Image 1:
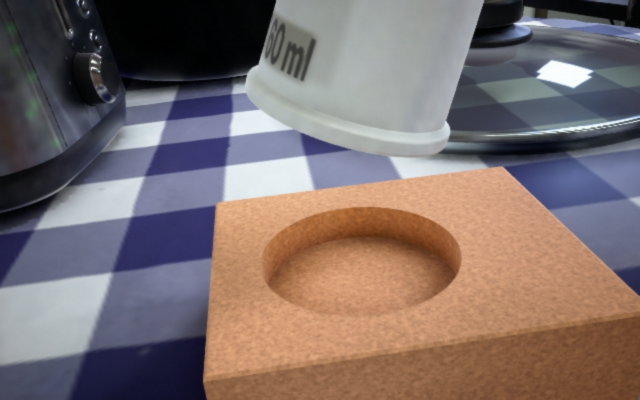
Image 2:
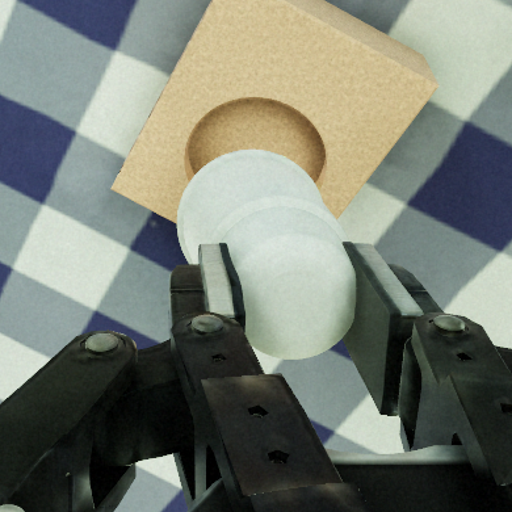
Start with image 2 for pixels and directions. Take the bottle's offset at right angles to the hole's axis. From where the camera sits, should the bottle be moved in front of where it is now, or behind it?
in front

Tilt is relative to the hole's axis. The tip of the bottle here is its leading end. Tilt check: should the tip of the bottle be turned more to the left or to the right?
right

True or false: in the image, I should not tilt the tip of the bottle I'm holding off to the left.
True

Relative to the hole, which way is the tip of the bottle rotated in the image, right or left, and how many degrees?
Left, 9.4 degrees

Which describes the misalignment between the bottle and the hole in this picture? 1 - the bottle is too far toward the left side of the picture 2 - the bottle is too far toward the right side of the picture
2

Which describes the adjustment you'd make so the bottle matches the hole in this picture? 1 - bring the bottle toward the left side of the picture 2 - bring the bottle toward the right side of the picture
1

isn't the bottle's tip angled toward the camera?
no

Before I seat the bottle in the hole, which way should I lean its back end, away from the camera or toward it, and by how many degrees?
Away from the camera, by 17.2 degrees.
